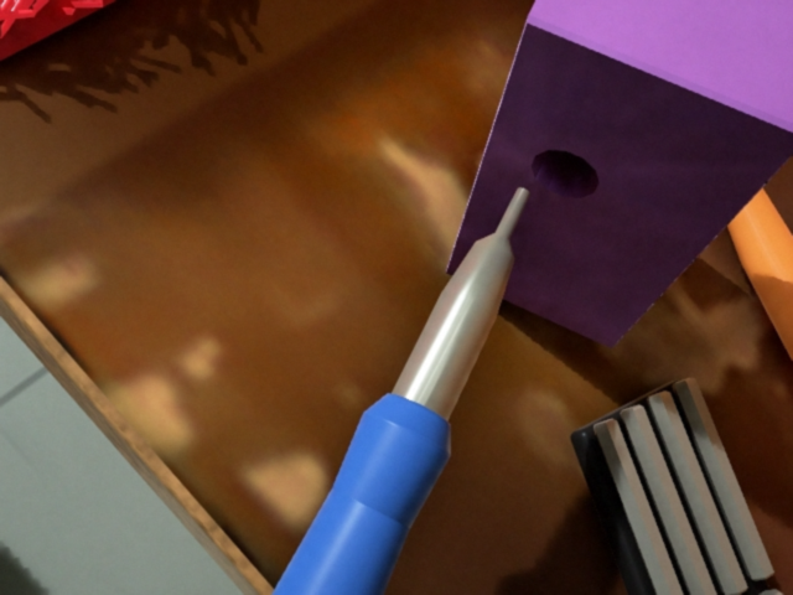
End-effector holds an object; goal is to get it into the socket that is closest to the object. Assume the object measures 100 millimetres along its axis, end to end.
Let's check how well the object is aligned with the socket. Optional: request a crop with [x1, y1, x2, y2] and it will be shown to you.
[340, 80, 710, 450]
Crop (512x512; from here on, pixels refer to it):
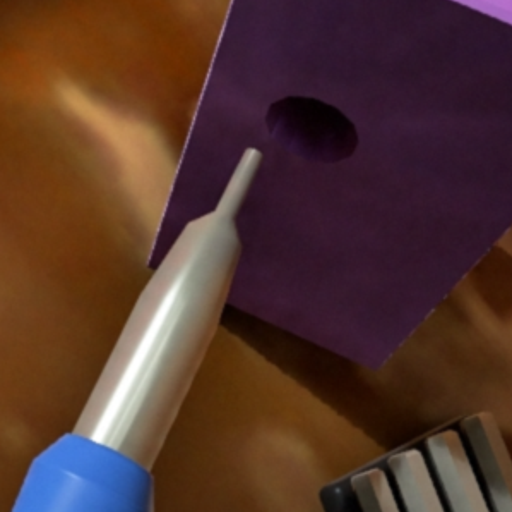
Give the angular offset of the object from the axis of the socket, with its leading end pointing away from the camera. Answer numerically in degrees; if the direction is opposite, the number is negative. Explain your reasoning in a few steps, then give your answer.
Leading end at [254, 153]
20 mm back along its center line: [150, 372]
If it were straight, that would be at [157, 360]
The difference has a component of 17.8 px away from the camera
At about 5.28 px/mm, that's 17.8 / 5.28 = 3.4 mm
Its back end leans asin(3.4 / 20) = 10° that way, so its leading end points towards the camera
Answer: -10
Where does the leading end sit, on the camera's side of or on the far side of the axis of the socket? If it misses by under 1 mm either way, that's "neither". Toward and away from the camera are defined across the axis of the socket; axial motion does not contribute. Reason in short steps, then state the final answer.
Leading end at [254, 153], socket at [311, 130]
Gap along the axis ≈ 2.3 mm
Pushed straight in, it lands at [264, 133]
Its miss has a component of 21.0 px away from the camera
Scale that way ≈ 7.7 px/mm
Offset = 21.0 / 7.7 = 2.7 mm
Answer: Far side
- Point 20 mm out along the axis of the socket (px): [217, 339]
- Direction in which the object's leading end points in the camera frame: [0.44, -0.86, 0.25]
